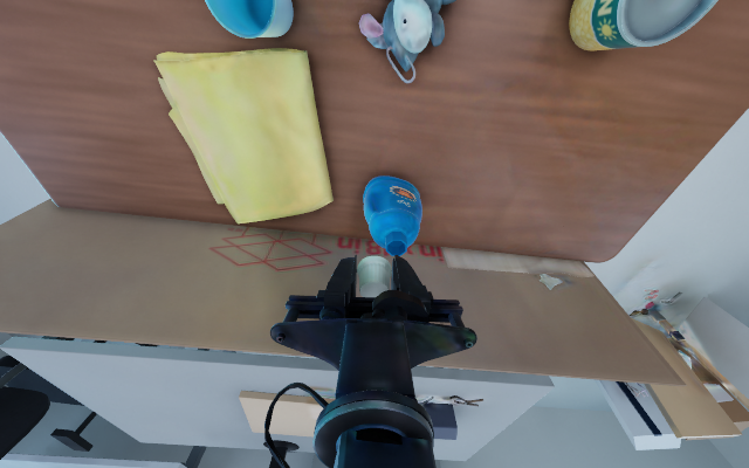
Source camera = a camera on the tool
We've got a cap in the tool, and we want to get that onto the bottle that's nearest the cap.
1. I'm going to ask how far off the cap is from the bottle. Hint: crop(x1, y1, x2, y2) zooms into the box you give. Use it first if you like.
crop(310, 200, 430, 320)
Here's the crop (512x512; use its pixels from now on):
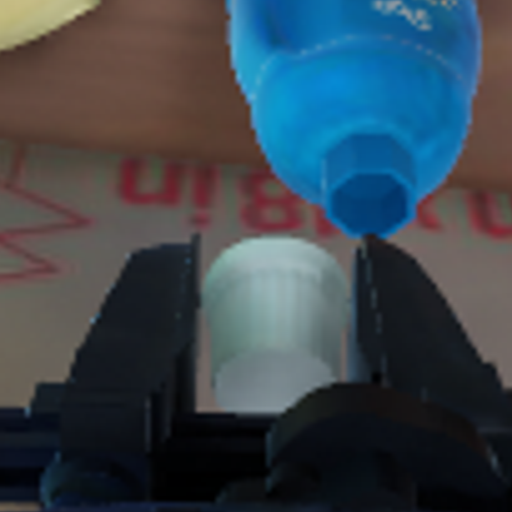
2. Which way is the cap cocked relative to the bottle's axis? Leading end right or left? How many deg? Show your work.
Leading end at (276, 288)
20 mm back along its center line: (275, 372)
If it were straight, that would be at (273, 371)
The difference has a component of 1.8 px right
At about 6.11 px/mm, that's 1.8 / 6.11 = 0.3 mm
Its back end leans asin(0.3 / 20) = 1° that way, so its leading end points left
=> Left, 1°
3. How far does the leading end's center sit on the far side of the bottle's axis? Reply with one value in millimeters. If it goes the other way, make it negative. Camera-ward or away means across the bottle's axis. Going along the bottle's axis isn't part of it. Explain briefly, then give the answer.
Leading end at (276, 288), bottle at (371, 203)
Gap along the axis ≈ 36.0 mm
Pushed straight on, it lands at (279, 169)
Its miss has a component of 36.7 px towards the camera
Scale that way ≈ 3.73 px/mm
Offset = 36.7 / 3.73 = 9.8 mm
=> -9.8
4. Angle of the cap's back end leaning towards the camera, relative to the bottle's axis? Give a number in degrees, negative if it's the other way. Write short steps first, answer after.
Leading end at (276, 288)
20 mm back along its center line: (275, 372)
If it were straight, that would be at (273, 371)
The difference has a component of 0.5 px away from the camera
At about 4.18 px/mm, that's 0.5 / 4.18 = 0.1 mm
Its back end leans asin(0.1 / 20) = 0° that way
=> 0
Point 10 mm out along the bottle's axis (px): (373, 233)
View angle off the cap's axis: 44°
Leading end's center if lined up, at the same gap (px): (381, 324)
